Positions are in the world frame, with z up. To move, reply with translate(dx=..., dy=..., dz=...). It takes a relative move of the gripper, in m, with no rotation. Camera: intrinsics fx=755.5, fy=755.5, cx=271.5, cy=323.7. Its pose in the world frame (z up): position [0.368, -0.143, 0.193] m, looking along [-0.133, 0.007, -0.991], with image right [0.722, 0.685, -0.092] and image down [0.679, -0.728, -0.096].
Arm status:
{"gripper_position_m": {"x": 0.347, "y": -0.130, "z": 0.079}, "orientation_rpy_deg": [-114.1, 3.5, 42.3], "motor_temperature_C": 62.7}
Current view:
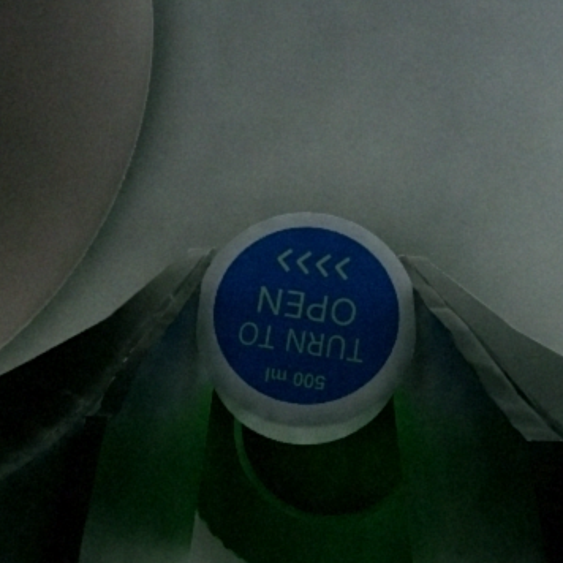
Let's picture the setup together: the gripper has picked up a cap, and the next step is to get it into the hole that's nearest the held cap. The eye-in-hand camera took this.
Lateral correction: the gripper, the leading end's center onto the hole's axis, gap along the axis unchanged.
translate(dx=0.011, dy=-0.007, dz=0.000)

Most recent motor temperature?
62.7 C
